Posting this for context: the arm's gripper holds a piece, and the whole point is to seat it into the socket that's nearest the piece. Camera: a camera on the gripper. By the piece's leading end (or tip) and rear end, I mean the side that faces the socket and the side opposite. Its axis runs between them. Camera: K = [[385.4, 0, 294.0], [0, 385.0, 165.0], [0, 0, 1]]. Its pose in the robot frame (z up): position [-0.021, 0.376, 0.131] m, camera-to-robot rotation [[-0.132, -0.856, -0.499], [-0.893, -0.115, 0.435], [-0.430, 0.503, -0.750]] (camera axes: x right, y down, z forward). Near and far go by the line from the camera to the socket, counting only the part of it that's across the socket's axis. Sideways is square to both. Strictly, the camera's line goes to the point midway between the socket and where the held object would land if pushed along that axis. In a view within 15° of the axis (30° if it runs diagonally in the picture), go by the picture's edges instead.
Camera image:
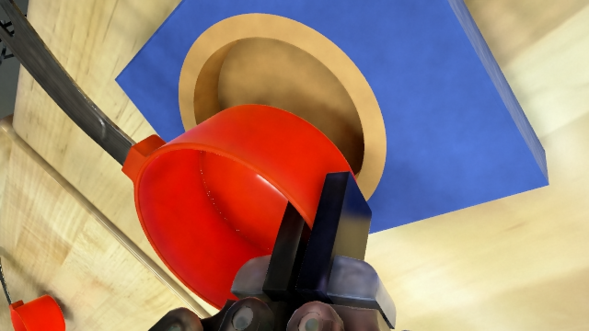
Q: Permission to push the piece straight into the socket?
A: No. Shift the piece 14.9 mm left and 11.3 mm towards the camera. Then push it straight in.
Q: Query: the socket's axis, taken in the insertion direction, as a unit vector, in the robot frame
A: [0.00, 0.00, -1.00]
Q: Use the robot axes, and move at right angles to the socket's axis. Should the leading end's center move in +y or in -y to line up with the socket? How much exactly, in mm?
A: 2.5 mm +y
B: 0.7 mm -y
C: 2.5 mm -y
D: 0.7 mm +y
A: A
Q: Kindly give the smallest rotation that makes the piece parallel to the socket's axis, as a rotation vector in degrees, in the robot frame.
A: [0, -1, 0]
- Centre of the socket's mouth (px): [271, 134]
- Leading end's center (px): [274, 187]
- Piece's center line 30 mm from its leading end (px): [232, 236]
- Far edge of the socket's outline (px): [230, 181]
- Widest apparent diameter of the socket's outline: 194 px
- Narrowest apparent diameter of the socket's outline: 148 px
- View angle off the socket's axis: 40.4°
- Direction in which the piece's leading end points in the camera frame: [0.43, -0.49, 0.76]
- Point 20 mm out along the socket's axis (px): [244, 160]
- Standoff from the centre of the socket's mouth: 8.4 mm
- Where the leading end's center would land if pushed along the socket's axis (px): [284, 176]
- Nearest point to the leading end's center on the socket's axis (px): [260, 144]
